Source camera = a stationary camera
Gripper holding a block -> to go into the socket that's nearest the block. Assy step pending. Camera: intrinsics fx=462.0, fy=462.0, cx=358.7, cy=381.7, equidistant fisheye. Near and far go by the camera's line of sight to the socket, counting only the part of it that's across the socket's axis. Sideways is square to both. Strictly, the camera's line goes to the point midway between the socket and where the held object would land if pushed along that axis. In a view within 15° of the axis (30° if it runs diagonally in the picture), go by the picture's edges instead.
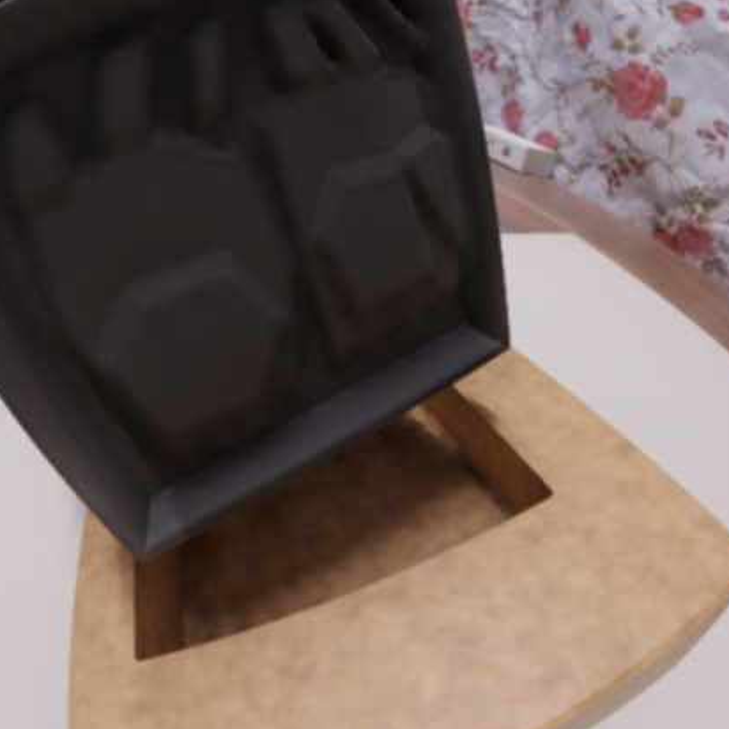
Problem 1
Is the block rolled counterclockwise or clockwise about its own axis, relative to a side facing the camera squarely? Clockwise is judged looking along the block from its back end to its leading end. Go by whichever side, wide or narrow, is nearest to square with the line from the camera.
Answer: counterclockwise
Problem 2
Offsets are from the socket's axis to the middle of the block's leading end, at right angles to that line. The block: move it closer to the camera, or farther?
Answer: Closer
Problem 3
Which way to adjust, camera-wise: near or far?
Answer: Near.
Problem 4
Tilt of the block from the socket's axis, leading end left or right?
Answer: right
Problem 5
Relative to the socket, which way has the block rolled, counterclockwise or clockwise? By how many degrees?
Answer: counterclockwise, 10.5°
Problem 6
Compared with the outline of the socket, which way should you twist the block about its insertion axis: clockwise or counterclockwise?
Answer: Twist it clockwise.
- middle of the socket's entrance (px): [292, 448]
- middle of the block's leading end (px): [266, 362]
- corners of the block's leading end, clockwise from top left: [114, 373], [335, 261], [513, 349], [141, 567]
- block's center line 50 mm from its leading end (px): [146, 52]
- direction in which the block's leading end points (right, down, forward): [0.24, 0.78, 0.58]
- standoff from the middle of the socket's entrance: 12.3 mm
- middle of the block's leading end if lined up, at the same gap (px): [267, 388]
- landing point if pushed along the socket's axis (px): [289, 421]
